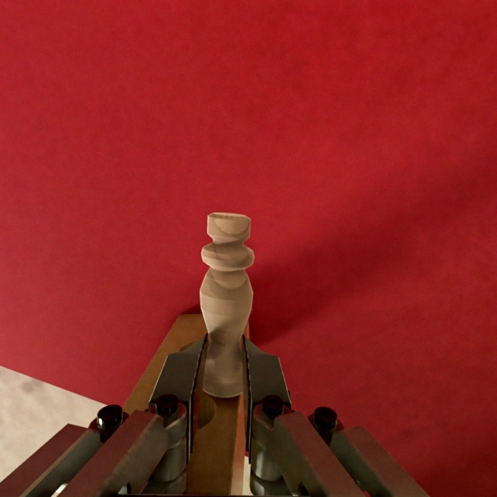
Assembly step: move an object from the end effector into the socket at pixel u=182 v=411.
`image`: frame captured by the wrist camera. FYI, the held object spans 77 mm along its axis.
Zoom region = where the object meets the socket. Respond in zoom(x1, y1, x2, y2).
zoom(60, 217, 340, 497)
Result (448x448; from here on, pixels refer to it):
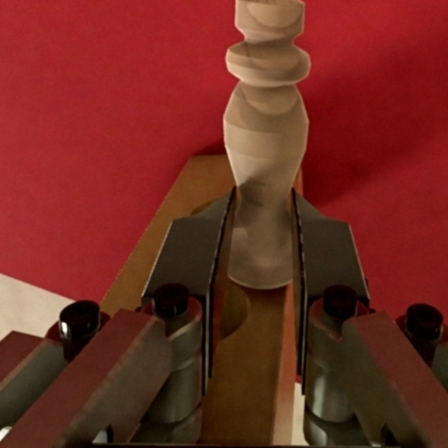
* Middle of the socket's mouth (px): (196, 311)
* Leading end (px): (260, 268)
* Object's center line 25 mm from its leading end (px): (267, 186)
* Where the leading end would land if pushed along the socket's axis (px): (262, 288)
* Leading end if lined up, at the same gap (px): (193, 290)
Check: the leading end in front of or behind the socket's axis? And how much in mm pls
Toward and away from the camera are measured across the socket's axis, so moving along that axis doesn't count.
5 mm behind
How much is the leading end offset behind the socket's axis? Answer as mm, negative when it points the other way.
5
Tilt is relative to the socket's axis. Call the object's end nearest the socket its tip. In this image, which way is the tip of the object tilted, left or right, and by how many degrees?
Left, 8 degrees
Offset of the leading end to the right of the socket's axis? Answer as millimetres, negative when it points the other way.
19
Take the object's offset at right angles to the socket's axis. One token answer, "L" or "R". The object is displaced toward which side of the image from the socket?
R
